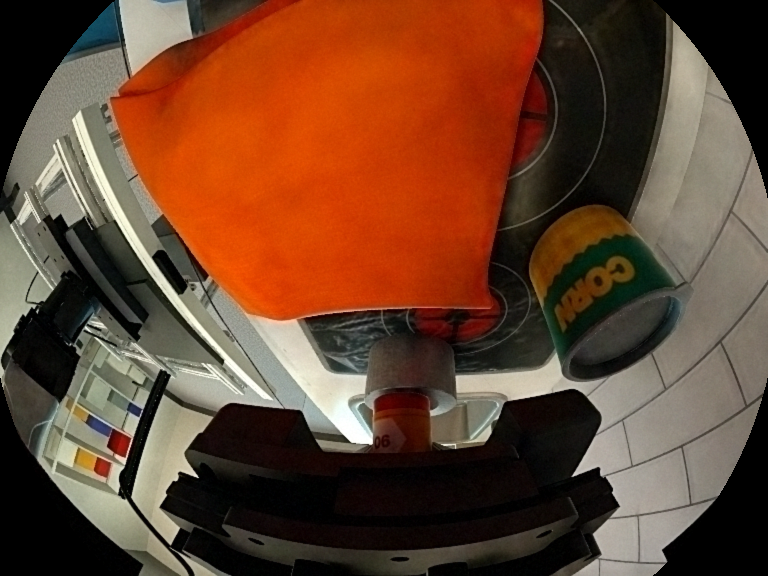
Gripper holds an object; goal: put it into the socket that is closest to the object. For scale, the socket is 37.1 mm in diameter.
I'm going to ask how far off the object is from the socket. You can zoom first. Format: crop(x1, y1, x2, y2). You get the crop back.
crop(340, 350, 480, 490)
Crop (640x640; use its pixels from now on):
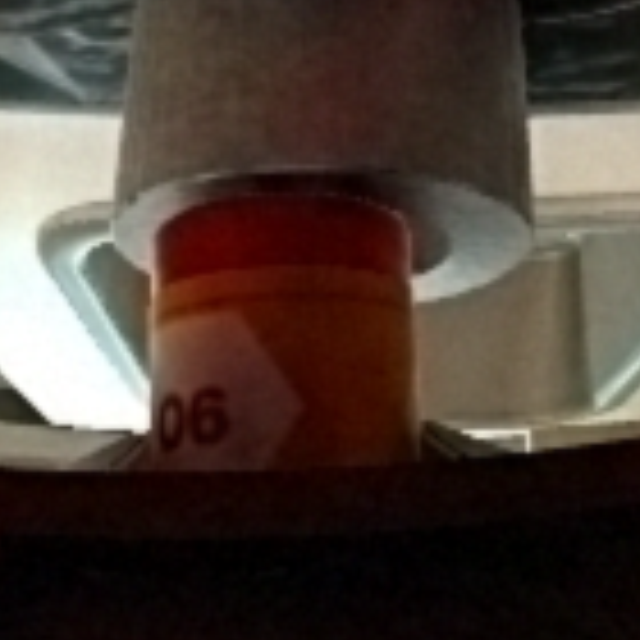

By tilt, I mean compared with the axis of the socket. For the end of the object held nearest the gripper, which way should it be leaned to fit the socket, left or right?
left

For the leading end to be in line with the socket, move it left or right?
Right

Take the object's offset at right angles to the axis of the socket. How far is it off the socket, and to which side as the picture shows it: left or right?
5.8 mm to the left

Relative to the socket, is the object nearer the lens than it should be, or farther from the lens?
Nearer

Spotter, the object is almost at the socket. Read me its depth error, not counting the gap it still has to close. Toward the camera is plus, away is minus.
+12.4 mm

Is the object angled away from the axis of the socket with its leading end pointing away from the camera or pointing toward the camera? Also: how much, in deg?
Toward, 1 degree

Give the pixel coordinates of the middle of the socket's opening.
(321, 250)

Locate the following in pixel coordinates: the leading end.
(280, 229)

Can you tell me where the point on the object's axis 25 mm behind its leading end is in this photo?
(284, 410)

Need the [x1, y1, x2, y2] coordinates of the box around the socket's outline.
[192, 203, 452, 289]

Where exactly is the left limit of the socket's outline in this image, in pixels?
(191, 246)

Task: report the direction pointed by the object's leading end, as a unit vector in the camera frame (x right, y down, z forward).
[0.00, -0.73, 0.68]

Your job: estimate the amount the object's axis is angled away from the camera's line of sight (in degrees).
71 degrees

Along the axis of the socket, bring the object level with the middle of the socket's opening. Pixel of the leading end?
(280, 219)

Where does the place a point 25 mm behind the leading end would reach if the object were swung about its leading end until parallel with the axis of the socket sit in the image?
(271, 409)
